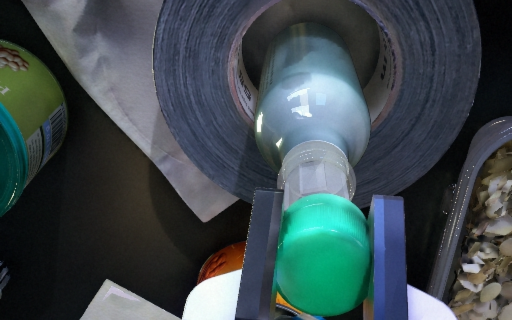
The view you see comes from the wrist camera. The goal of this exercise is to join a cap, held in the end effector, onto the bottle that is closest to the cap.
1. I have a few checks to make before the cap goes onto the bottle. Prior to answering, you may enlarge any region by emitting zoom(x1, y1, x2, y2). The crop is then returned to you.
zoom(220, 100, 430, 310)
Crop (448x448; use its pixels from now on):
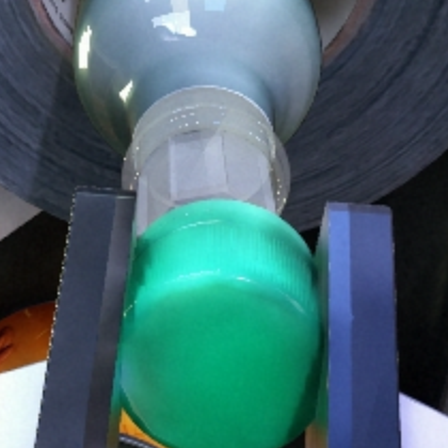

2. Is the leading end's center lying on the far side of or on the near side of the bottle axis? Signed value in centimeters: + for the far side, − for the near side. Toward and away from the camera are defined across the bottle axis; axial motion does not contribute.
-0.2

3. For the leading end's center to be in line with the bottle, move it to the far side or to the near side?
far side

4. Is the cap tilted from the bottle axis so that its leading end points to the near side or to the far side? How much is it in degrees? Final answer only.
far side, 6 degrees

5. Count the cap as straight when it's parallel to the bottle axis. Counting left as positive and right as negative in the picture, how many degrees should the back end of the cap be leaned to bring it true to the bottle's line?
-3°
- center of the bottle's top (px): (211, 247)
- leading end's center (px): (220, 287)
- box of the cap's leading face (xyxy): [122, 198, 319, 372]
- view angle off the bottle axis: 32 degrees
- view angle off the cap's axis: 28 degrees
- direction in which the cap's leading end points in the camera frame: [0.12, -0.35, 0.93]
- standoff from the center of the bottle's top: 1.3 cm
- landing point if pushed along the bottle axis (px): (215, 234)
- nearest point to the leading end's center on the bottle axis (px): (215, 301)
